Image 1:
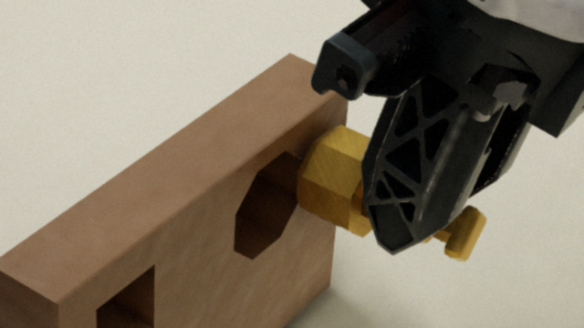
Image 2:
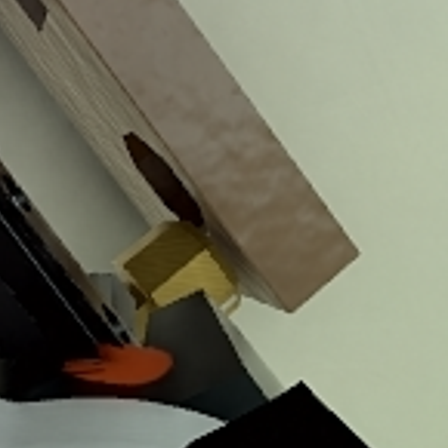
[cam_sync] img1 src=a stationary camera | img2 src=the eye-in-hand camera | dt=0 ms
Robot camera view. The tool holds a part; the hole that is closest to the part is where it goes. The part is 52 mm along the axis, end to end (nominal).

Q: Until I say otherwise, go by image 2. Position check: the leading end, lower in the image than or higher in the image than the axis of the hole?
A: lower
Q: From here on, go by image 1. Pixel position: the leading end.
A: (319, 166)
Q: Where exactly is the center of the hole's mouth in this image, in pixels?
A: (269, 205)
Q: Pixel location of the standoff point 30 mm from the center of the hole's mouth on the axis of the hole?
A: (357, 250)
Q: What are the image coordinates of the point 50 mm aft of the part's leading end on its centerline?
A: (469, 235)
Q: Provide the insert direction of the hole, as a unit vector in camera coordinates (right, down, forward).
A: [-0.80, -0.40, 0.44]
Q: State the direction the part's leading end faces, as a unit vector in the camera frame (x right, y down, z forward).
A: [-0.80, -0.38, 0.46]
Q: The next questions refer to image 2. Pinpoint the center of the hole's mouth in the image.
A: (164, 184)
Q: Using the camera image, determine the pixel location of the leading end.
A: (209, 255)
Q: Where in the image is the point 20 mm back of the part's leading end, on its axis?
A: (147, 306)
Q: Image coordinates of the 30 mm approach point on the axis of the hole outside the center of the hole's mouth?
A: (68, 258)
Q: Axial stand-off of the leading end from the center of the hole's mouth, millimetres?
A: 2.2 mm
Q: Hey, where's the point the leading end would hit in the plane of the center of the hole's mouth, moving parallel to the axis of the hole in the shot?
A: (216, 249)
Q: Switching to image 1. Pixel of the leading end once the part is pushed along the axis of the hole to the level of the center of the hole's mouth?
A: (313, 163)
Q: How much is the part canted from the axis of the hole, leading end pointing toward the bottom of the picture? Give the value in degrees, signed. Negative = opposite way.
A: 1
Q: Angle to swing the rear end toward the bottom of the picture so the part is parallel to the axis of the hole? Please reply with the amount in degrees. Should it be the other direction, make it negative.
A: 1
